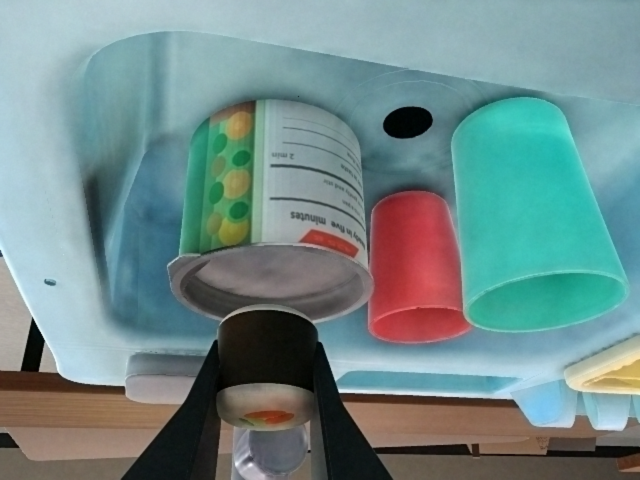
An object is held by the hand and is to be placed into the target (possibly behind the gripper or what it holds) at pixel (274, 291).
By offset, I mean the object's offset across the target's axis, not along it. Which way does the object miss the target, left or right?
left
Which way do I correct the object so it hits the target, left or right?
right
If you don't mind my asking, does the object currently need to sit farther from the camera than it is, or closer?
closer
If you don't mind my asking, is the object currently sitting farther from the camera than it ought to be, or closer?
farther
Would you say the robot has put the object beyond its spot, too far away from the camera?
Yes
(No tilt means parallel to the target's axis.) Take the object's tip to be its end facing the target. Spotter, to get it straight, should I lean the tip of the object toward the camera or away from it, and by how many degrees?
Toward the camera, 4°
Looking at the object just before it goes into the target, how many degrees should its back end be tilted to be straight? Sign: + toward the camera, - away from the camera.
-4°
